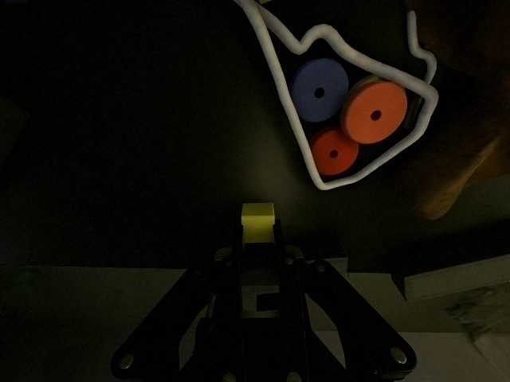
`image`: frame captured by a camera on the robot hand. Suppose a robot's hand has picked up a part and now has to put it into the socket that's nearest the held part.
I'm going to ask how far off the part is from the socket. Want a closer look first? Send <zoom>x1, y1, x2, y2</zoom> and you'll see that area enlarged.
<zoom>200, 170, 300, 270</zoom>
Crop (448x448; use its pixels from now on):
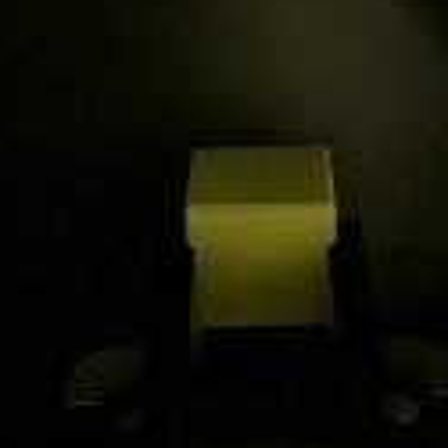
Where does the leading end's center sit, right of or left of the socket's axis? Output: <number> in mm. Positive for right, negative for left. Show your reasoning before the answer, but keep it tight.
Leading end at (264, 291), socket at (254, 345)
Gap along the axis ≈ 6.7 mm
Pushed straight in, it lands at (265, 315)
Its miss has a component of 12.8 px right
Scale that way ≈ 4.93 px/mm
Offset = 12.8 / 4.93 = 2.6 mm
=> +2.6
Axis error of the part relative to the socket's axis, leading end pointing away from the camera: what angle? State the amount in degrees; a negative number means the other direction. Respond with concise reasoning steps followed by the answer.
Leading end at (264, 291)
20 mm back along its center line: (261, 209)
If it were straight, that would be at (261, 215)
The difference has a component of 6.8 px farther from the camera
At about 3.4 px/mm, that's 6.8 / 3.4 = 2.0 mm
Its tail end leans asin(2.0 / 20) = 6° that way, so its leading end points closer to the camera
=> -6
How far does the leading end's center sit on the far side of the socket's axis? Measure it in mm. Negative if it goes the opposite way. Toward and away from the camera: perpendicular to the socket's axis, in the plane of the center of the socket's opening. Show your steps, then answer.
Leading end at (264, 291), socket at (254, 345)
Gap along the axis ≈ 6.7 mm
Pushed straight in, it lands at (265, 315)
Its miss has a component of 30.0 px farther from the camera
Scale that way ≈ 3.77 px/mm
Offset = 30.0 / 3.77 = 8.0 mm
=> +8.0
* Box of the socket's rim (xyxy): [179, 301, 329, 394]
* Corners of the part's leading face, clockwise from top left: (201, 259), (328, 256), (335, 327), (193, 330)
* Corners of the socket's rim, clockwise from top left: (188, 304), (322, 301), (329, 392), (179, 394)
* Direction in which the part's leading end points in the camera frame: [0.04, 0.89, 0.44]
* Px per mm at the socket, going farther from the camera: 3.9
